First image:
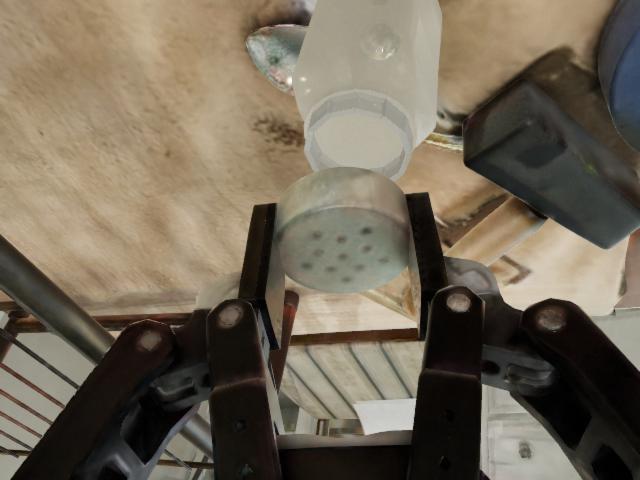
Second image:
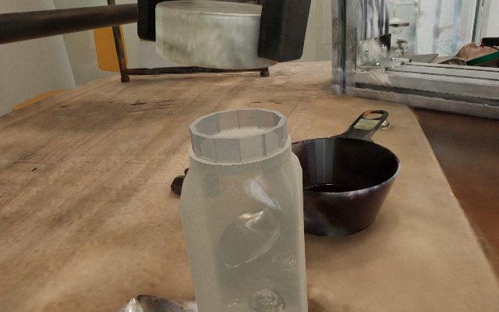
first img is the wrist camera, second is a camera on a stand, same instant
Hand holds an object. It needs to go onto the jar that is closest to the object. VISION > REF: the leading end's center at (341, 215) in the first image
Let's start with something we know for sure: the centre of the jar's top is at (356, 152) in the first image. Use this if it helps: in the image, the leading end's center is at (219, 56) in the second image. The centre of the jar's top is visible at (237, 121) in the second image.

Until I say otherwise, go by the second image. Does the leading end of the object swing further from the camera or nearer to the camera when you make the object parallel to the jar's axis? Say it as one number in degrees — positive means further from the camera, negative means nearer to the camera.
-3
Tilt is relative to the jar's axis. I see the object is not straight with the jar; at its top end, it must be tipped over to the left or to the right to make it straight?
It must be tipped to the left.
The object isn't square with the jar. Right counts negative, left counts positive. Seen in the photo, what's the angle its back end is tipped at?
-9°
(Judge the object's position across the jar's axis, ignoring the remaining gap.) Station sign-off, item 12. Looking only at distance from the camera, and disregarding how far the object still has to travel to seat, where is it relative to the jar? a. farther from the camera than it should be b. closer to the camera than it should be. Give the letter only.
b
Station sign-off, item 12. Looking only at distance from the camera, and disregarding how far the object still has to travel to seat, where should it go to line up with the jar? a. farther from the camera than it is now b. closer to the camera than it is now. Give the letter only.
a
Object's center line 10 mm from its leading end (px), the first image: (342, 239)
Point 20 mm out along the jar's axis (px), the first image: (349, 197)
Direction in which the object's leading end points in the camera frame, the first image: [0.00, -0.74, 0.68]
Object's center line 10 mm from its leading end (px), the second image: (220, 25)
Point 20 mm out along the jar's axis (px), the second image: (232, 66)
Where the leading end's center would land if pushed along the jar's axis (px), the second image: (226, 124)
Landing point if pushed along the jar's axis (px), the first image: (351, 162)
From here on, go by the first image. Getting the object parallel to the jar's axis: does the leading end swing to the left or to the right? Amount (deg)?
Right, 9°
